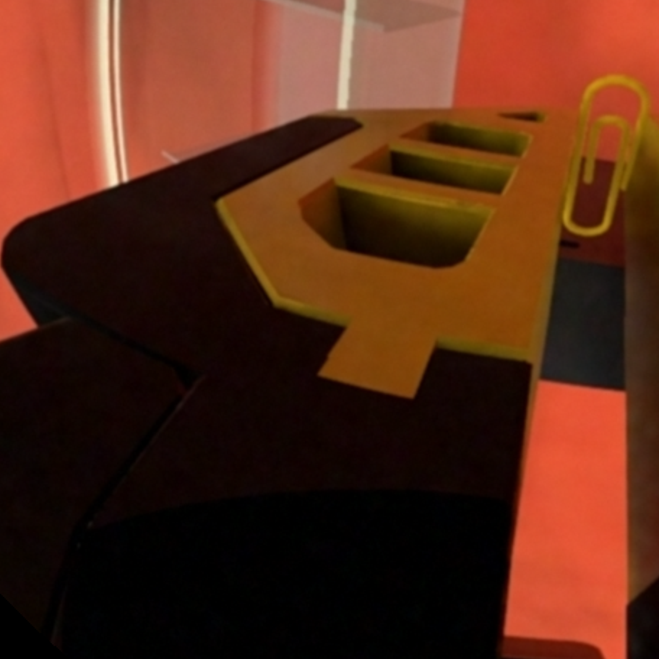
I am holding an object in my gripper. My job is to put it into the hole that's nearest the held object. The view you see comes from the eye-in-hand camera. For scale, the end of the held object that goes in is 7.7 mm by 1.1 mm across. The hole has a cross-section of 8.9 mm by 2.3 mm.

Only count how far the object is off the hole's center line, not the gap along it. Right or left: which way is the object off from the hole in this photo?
It's off to the right.

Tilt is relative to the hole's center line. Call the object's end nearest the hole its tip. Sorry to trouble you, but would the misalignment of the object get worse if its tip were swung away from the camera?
Yes
